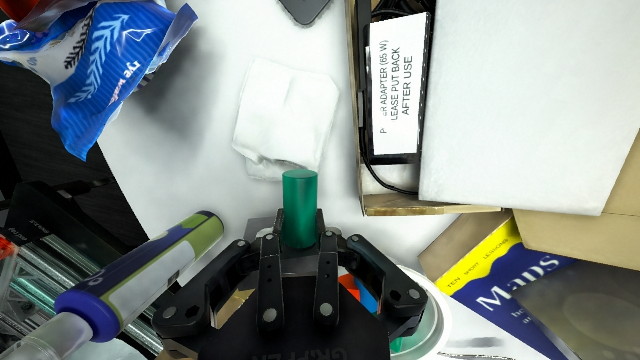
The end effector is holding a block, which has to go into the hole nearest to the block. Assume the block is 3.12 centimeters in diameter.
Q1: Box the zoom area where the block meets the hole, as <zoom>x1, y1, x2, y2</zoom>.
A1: <zoom>210, 160, 340, 290</zoom>
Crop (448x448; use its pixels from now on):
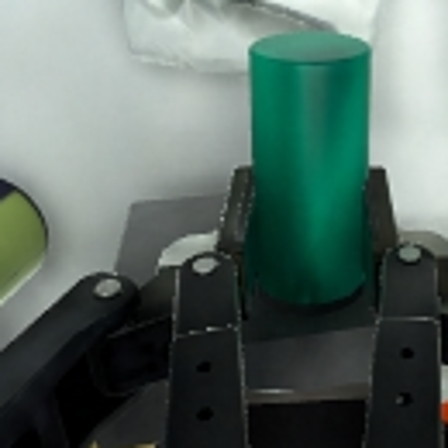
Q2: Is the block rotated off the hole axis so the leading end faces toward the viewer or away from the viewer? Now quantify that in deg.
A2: 0°
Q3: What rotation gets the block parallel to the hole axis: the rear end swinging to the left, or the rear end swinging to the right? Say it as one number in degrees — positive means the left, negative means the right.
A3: 0
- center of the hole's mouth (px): (311,279)
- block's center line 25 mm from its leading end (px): (311,191)
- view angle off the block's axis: 56°
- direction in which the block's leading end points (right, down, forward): [-0.02, 0.96, 0.29]
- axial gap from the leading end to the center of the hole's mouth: 2 mm
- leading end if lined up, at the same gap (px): (311,271)
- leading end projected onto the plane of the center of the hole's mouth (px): (311,278)
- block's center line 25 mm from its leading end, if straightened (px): (310,192)
